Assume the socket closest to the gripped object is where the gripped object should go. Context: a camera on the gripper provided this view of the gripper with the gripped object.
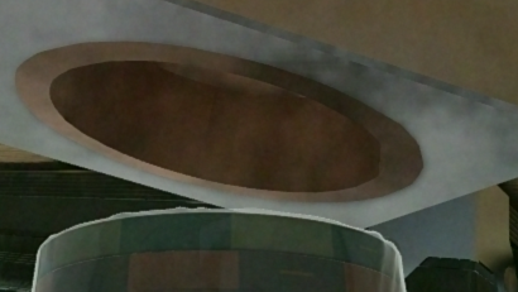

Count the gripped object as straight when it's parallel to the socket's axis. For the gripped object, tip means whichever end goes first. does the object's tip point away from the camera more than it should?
yes

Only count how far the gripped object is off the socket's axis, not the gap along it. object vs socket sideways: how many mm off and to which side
3.4 mm, right

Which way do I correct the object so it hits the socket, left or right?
left

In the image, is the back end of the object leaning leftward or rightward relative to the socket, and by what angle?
Rightward, 10.8°

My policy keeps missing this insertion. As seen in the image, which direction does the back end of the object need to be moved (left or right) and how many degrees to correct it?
Left, 10.8 degrees

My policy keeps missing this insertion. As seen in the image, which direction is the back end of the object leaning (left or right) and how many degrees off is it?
Right, 10.8 degrees

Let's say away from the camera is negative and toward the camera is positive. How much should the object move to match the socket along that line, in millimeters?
-3.1 mm

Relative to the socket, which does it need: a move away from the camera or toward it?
away

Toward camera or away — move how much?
3.1 mm away from the camera.
